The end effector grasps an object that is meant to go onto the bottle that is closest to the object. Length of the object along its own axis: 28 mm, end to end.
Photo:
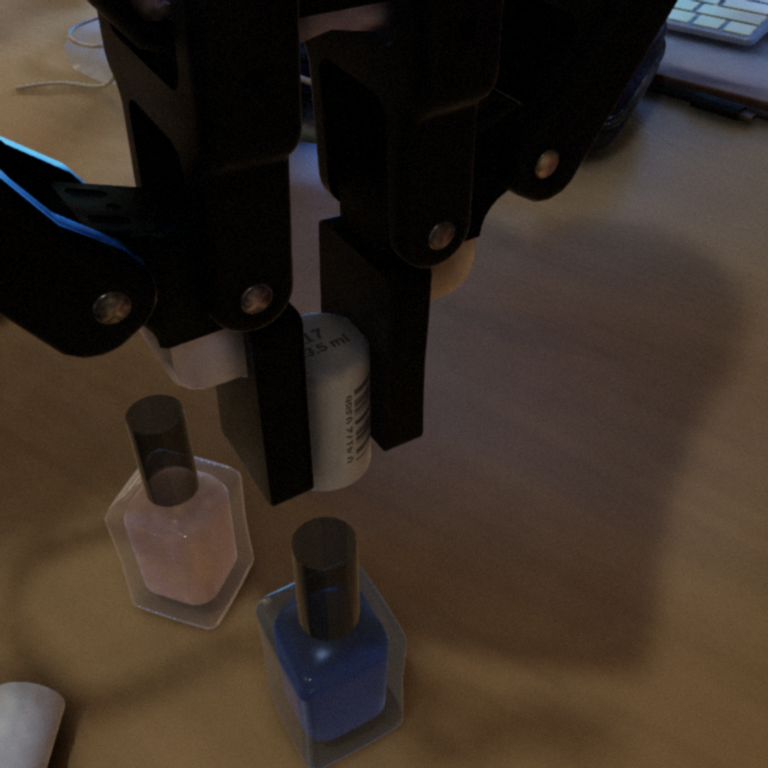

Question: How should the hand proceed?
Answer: Move the object 1 mm to the left and 5 mm nearer to the camera. Then guide it straight on.

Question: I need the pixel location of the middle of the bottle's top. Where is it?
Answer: [324, 542]

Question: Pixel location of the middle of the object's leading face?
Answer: [324, 456]

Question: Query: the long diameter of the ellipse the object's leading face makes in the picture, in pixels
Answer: 93 px

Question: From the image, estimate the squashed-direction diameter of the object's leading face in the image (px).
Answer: 69 px

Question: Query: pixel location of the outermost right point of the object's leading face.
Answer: [370, 453]

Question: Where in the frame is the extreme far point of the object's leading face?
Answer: [322, 422]

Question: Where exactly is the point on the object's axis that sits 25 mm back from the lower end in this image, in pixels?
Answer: [319, 354]

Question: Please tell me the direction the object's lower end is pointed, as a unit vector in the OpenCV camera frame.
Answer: [-0.01, 0.73, 0.68]

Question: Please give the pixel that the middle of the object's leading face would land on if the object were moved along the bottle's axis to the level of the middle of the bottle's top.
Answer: [328, 522]

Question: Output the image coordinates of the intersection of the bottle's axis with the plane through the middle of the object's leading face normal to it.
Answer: [320, 476]

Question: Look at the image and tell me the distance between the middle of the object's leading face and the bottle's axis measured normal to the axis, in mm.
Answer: 5 mm
